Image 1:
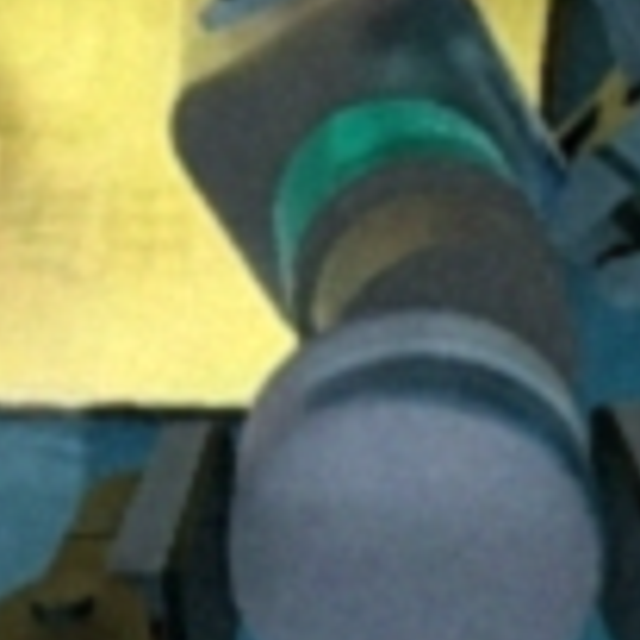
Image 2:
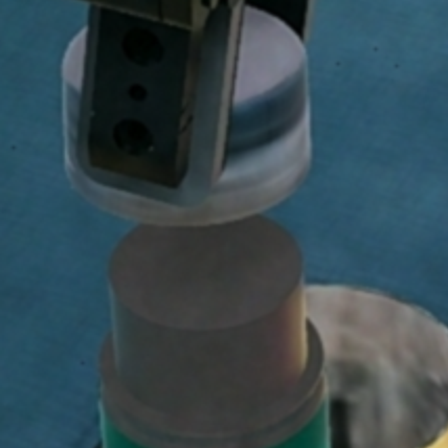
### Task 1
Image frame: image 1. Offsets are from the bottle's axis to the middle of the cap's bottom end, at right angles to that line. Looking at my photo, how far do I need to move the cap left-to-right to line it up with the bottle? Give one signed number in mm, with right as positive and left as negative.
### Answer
+8.4 mm
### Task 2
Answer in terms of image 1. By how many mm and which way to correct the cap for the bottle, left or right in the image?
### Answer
8.4 mm right
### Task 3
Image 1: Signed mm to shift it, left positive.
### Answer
-8.4 mm
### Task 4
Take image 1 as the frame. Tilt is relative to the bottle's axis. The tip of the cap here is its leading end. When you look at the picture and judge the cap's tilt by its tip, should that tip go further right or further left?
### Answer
The tip should go further left.
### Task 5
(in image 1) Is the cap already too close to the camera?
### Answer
No
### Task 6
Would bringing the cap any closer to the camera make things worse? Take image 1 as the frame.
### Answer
No
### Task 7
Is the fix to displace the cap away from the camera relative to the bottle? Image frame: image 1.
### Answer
No
